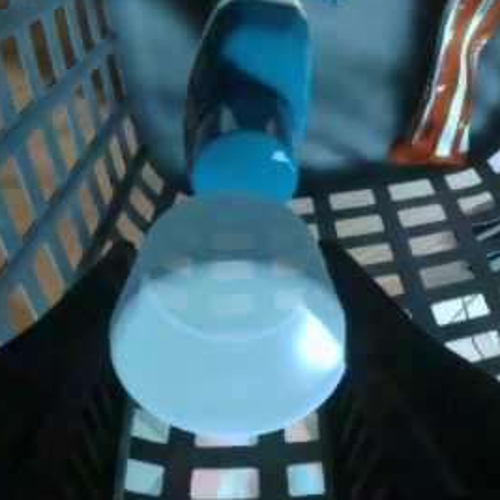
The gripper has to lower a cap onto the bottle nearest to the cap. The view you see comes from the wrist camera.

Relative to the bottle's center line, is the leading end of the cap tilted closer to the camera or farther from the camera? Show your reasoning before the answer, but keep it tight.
If it were straight, the cap would be seen about 42° from end-on
It's seen about 28° from end-on
Its rear end leans 42 - 28 = 14° closer to the camera, so its leading end points farther from the camera
Final answer: Farther
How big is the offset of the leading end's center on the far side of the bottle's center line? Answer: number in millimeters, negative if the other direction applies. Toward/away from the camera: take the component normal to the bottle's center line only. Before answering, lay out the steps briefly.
Leading end at (230, 271), bottle at (244, 180)
Gap along the axis ≈ 35.4 mm
Pushed straight on, it lands at (235, 173)
Its miss has a component of 6.4 px closer to the camera
Scale that way ≈ 3.55 px/mm
Offset = 6.4 / 3.55 = 1.8 mm
Final answer: -1.8
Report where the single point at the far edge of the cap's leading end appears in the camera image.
(229, 344)
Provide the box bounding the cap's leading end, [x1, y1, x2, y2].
[139, 188, 321, 343]
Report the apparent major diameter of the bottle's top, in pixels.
107 px
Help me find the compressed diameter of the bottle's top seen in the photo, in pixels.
90 px
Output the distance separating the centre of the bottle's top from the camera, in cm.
12.7 cm
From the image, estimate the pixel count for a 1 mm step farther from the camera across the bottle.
3.5
